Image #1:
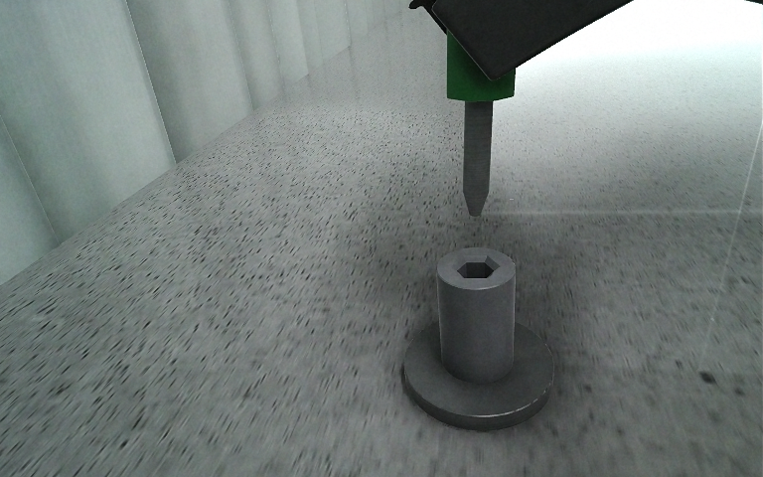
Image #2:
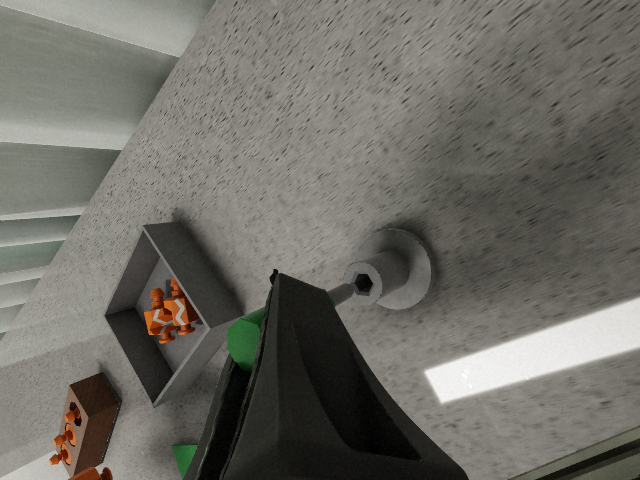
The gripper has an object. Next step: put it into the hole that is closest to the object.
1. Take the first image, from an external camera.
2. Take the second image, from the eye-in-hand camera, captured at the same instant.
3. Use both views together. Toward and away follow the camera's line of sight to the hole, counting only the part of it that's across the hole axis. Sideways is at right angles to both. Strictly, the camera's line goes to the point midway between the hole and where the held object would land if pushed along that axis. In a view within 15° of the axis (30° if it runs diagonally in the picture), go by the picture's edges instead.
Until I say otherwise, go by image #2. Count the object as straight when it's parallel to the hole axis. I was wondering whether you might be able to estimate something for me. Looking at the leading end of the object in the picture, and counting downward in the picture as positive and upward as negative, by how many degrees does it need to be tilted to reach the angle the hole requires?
+2°
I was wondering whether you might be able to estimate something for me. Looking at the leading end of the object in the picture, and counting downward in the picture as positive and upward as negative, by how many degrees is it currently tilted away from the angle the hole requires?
-2°
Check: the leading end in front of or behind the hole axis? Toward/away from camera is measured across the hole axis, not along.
in front
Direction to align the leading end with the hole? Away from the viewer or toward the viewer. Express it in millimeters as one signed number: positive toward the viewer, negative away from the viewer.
-4
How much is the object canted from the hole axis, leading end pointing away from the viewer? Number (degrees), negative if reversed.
4
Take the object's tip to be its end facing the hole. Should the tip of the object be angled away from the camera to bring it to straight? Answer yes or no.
no
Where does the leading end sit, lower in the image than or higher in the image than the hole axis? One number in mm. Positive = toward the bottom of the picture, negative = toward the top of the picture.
0
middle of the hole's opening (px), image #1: [475, 266]
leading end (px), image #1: [475, 214]
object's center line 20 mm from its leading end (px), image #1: [477, 143]
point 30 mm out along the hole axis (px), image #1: [473, 166]
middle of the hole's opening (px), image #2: [362, 283]
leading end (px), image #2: [352, 287]
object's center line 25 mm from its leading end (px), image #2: [325, 302]
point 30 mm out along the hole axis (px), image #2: [328, 299]
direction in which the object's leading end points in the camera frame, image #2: [0.50, -0.14, 0.85]
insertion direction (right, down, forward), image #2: [0.57, -0.13, 0.81]
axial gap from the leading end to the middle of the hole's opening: 14 mm
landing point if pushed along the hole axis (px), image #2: [367, 280]
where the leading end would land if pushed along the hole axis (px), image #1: [475, 259]
